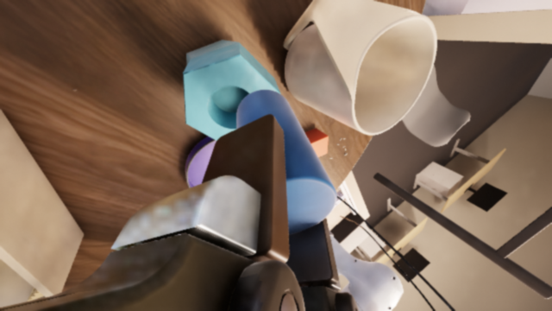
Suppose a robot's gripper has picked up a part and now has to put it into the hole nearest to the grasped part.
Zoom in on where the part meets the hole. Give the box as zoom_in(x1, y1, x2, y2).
zoom_in(150, 20, 410, 280)
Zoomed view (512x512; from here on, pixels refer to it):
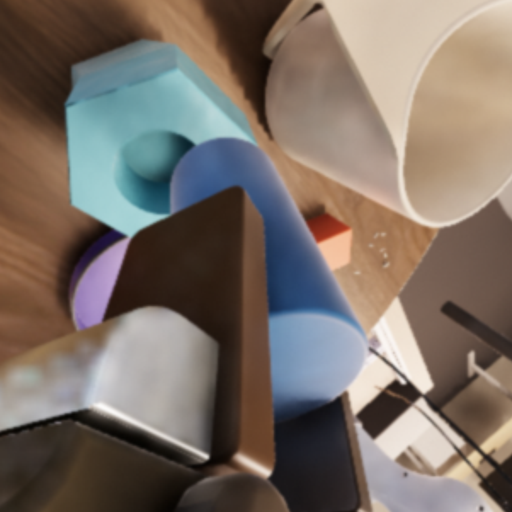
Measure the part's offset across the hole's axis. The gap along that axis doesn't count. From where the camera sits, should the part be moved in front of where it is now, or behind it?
behind
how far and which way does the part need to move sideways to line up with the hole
18.4 mm left
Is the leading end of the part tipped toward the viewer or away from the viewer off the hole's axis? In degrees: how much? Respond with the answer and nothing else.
Away, 4°
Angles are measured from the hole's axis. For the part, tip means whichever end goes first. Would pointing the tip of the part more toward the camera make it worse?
No
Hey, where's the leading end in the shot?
(225, 189)
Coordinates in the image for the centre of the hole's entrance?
(162, 176)
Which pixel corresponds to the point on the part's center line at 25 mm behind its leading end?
(239, 243)
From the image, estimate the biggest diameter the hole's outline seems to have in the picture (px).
98 px
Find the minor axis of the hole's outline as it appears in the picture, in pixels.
84 px
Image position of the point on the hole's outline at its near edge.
(155, 129)
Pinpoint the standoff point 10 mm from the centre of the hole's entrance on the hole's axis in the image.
(162, 191)
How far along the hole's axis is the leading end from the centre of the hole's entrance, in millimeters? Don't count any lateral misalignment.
27.2 mm
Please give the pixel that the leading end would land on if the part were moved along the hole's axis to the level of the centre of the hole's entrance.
(215, 145)
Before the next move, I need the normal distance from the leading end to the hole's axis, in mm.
21.1 mm
